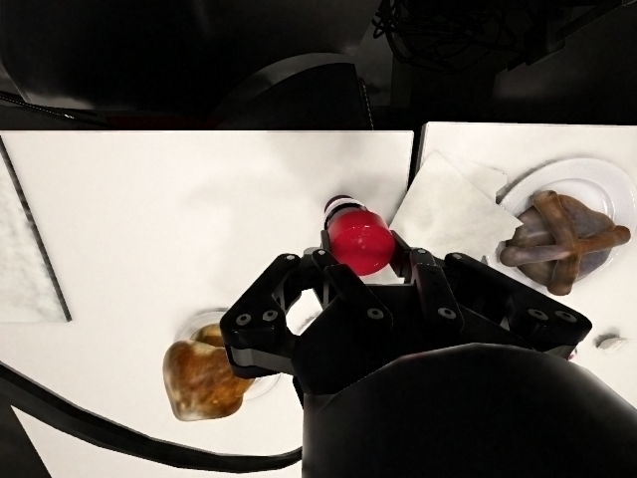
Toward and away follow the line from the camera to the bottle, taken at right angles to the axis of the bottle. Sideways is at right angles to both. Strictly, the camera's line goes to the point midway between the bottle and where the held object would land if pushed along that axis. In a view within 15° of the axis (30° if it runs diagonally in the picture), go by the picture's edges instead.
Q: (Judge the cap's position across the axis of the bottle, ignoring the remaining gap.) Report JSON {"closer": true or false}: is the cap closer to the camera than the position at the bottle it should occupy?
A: {"closer": false}

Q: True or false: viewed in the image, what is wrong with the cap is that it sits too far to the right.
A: True

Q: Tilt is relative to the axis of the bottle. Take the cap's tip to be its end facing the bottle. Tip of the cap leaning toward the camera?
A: Yes

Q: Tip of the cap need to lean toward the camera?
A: No

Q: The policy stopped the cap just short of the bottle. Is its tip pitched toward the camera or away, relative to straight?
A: Its tip is pitched toward the camera.
